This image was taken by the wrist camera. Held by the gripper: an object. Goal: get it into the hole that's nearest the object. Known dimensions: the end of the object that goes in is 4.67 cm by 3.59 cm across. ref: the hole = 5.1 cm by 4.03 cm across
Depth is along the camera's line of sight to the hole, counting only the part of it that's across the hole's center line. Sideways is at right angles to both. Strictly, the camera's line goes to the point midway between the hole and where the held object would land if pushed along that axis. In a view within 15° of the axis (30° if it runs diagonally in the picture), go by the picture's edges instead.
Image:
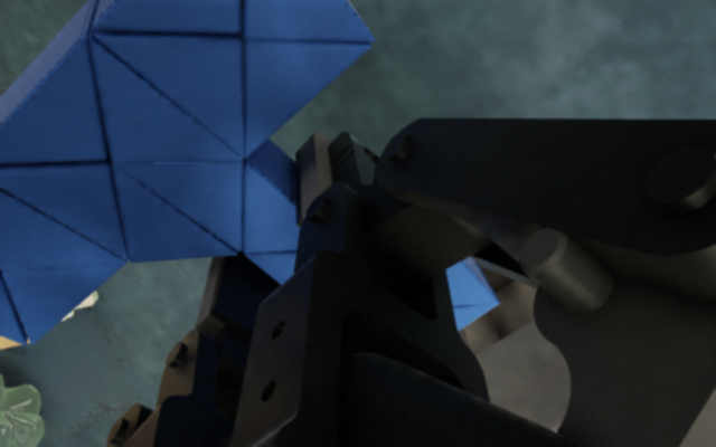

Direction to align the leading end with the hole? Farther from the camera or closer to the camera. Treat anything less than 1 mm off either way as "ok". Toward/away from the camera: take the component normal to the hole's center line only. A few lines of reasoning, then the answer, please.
Leading end at (429, 278), hole at (500, 274)
Gap along the axis ≈ 33.8 mm
Pushed straight in, it lands at (488, 331)
Its miss has a component of 31.0 px closer to the camera
Scale that way ≈ 2.05 px/mm
Offset = 31.0 / 2.05 = 15.1 mm
=> Farther
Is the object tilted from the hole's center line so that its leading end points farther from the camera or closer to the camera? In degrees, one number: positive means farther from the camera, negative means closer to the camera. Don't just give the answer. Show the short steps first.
If it were straight, the object would be seen about 52° from end-on
It's seen about 43° from end-on
Its tail end leans 52 - 43 = 9° closer to the camera, so its leading end points farther from the camera
=> 9
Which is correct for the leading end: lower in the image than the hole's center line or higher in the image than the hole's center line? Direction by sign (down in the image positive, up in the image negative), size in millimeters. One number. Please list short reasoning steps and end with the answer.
Leading end at (429, 278), hole at (500, 274)
Gap along the axis ≈ 33.8 mm
Pushed straight in, it lands at (488, 331)
Its miss has a component of 49.2 px down in the image
Scale that way ≈ 2.86 px/mm
Offset = 49.2 / 2.86 = 17.2 mm
=> 17.2
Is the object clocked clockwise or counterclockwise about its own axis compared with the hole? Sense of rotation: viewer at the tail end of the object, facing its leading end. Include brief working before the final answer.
Across its leading end, its midline runs from (389, 307) to (471, 247)
Matched to the hole, that would run from (388, 305) to (472, 250)
So it's rolled about 4° counterclockwise
=> Counterclockwise
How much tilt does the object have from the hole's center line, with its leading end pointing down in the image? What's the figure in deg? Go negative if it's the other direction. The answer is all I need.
-1
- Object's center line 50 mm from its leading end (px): (326, 192)
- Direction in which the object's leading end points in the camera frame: [0.61, 0.50, 0.62]
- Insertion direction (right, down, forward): [0.66, 0.58, 0.48]
